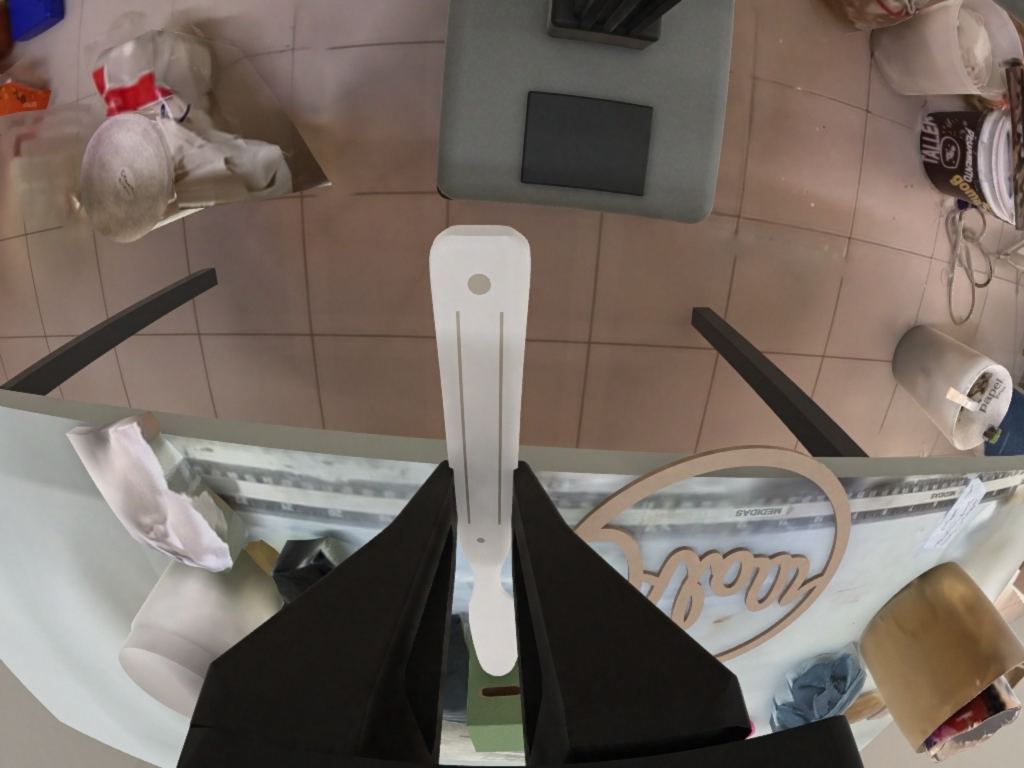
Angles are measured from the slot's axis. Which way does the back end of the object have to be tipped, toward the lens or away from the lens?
Away from the lens
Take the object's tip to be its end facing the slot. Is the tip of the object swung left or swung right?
It's swung left.
